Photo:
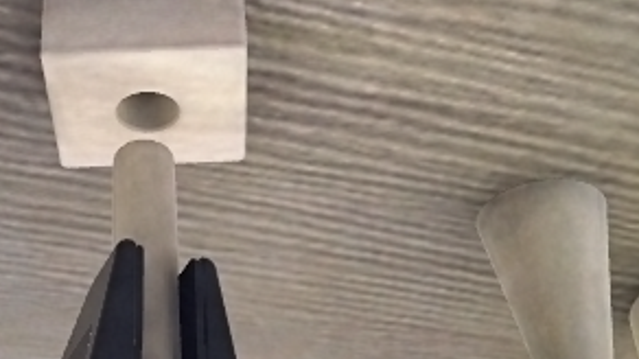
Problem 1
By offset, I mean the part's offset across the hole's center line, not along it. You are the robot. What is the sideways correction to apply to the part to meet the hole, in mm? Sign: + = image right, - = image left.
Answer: +0.7 mm
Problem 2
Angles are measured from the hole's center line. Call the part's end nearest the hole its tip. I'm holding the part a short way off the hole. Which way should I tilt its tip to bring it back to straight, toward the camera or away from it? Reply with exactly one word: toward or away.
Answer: toward
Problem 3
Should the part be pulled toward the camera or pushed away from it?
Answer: pushed
